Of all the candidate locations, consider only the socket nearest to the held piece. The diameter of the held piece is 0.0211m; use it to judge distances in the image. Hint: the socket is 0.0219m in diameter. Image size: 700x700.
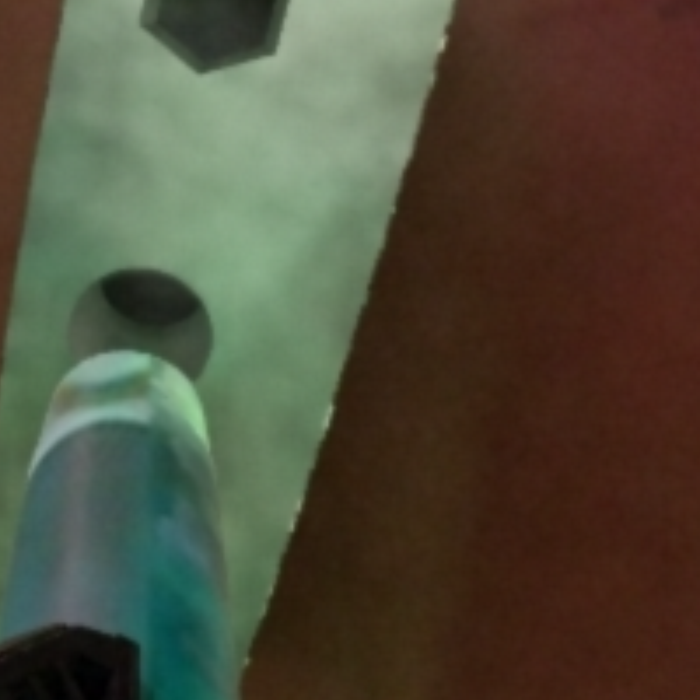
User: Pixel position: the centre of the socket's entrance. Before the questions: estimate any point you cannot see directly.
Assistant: [139, 337]
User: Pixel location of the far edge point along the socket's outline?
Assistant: [124, 401]
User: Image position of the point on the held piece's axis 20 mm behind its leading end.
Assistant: [121, 495]
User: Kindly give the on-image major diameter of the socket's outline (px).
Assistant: 146
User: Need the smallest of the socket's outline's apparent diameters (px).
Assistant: 134
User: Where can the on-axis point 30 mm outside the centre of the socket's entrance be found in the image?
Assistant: [121, 413]
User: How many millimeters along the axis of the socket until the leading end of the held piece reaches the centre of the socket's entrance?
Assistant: 26.8 mm
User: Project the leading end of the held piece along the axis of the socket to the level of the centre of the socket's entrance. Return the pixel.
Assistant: [141, 352]
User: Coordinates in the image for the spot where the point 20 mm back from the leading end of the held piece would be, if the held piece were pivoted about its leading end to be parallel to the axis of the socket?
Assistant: [109, 491]
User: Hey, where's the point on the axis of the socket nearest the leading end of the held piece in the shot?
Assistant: [123, 403]
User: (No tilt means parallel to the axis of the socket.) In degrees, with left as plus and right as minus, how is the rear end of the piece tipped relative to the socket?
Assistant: -4.0°
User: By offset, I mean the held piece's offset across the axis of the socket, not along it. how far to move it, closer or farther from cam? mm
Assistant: closer, 2.3 mm
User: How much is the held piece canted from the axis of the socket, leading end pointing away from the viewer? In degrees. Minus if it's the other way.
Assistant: -0.5
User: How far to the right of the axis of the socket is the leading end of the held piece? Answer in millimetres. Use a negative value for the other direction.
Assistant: +0.7
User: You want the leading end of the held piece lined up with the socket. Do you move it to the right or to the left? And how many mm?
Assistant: 0.7 mm left
